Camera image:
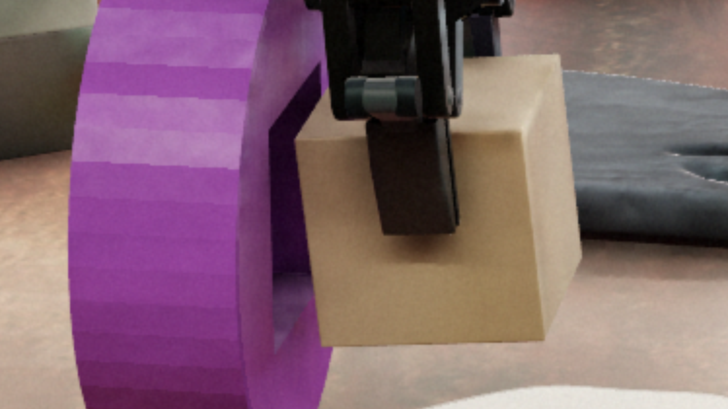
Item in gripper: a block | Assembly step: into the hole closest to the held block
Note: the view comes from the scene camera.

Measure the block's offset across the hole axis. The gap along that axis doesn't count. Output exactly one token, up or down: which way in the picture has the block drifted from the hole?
up

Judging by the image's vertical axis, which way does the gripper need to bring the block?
Down

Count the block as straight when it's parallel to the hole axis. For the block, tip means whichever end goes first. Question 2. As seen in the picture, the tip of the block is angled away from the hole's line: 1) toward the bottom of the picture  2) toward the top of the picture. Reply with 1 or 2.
1

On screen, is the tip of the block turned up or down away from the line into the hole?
down

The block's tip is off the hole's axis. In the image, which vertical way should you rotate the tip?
Up

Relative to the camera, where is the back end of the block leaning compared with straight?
Toward the camera

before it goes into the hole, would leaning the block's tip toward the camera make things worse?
no

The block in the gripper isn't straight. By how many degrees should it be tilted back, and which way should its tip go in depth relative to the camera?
2°, tip toward the camera
